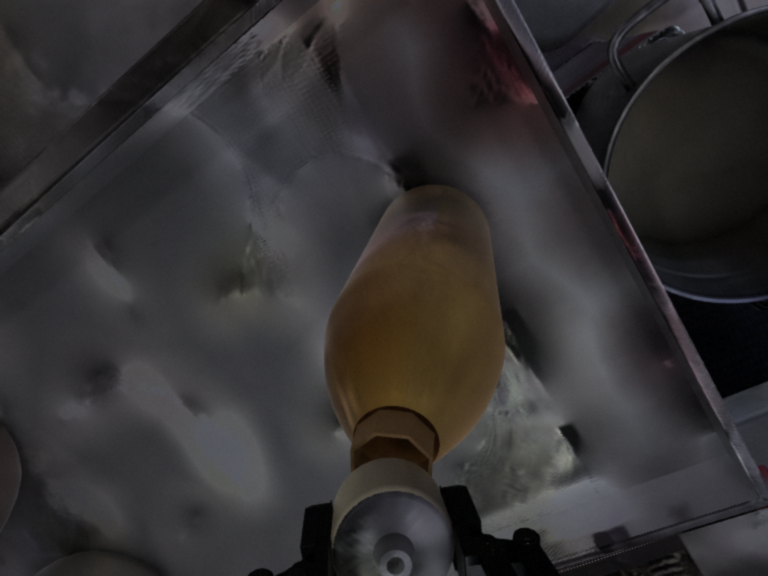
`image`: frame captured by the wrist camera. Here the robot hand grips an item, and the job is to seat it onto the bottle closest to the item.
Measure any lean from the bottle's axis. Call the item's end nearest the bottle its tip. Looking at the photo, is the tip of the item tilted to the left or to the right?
To the left.
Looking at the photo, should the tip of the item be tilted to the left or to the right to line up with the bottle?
To the right.
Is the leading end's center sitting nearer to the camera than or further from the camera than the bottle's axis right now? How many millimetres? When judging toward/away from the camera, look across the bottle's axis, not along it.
Further, 6 mm
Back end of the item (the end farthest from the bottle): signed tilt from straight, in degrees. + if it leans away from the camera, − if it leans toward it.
-22°
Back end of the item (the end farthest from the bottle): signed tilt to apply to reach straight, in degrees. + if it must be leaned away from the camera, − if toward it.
22°
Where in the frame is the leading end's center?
(388, 510)
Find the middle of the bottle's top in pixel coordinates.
(391, 467)
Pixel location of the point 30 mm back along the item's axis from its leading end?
(394, 563)
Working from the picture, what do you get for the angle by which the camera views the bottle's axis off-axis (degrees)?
43°
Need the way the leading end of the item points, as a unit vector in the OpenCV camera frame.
[-0.05, -0.03, 1.00]
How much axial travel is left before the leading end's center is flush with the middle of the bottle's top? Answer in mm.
14 mm
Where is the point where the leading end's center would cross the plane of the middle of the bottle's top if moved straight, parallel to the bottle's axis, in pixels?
(393, 479)
